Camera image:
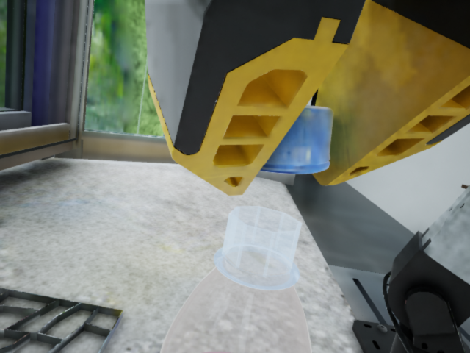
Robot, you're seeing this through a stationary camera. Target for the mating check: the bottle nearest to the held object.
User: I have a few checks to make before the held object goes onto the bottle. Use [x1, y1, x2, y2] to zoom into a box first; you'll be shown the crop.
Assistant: [200, 120, 370, 290]
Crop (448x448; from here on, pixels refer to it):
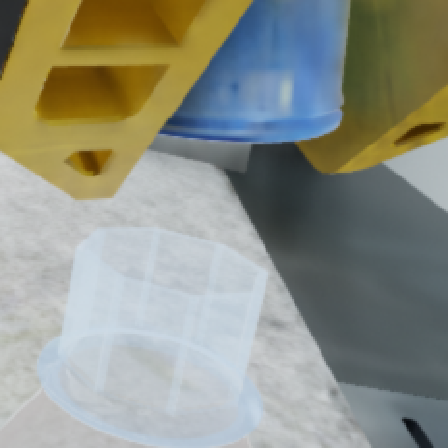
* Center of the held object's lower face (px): x=210, y=112
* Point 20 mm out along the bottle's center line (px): x=203, y=115
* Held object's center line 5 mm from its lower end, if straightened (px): x=218, y=74
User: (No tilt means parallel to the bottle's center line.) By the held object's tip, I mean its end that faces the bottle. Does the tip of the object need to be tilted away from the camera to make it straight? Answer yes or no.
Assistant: no
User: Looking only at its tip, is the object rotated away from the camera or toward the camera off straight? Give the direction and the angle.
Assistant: Away from the camera, 2.9°
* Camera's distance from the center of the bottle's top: 12.1 cm
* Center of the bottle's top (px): x=174, y=259
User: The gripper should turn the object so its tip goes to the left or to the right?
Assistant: So the tip goes to the left.
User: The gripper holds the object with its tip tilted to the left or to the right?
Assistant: The tip is tilted to the right.
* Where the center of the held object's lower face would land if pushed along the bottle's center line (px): x=180, y=265
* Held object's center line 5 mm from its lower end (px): x=214, y=74
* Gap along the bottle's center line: 20.8 mm
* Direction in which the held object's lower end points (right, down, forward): [-0.05, 0.97, 0.25]
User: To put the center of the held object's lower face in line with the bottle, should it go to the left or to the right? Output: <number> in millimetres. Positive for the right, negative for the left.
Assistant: -0.8
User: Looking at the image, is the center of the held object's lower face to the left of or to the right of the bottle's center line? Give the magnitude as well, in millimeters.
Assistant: Right, 0.8 mm
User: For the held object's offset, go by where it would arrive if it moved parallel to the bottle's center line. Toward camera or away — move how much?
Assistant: 1.7 mm away from the camera.
